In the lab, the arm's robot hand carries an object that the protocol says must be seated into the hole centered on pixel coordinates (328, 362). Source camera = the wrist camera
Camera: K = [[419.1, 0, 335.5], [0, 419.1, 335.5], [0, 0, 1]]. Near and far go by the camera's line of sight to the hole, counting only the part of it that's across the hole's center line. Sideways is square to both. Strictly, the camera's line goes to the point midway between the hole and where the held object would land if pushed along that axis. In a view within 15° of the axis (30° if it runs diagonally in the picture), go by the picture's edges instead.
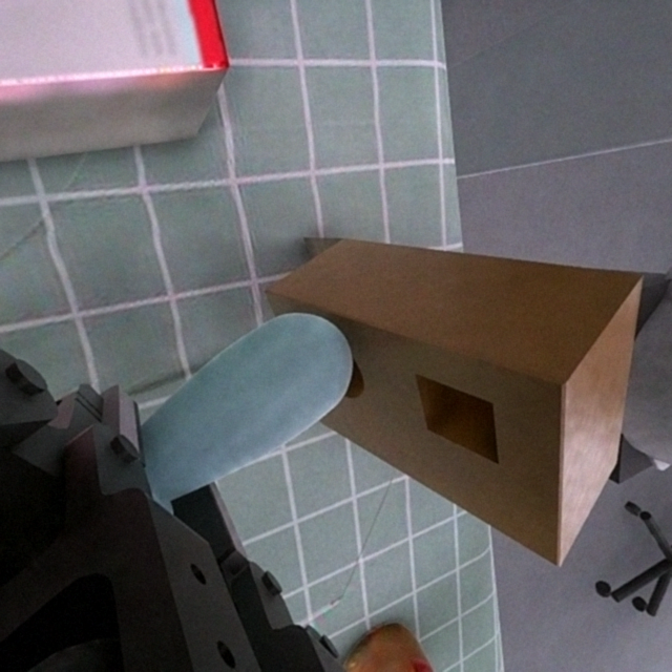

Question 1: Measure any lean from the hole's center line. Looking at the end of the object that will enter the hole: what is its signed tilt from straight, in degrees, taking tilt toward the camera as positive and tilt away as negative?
6°
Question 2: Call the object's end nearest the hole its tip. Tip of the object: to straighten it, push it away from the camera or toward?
Away
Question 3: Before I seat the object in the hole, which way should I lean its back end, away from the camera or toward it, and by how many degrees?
Toward the camera, by 6 degrees.
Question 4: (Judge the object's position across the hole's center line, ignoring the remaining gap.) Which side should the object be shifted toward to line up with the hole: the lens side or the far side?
the far side
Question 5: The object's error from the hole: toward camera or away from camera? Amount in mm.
Toward camera, 20.9 mm.
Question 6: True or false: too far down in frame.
False
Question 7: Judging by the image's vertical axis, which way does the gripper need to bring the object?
Down
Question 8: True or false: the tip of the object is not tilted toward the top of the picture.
True
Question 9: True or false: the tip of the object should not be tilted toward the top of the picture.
False
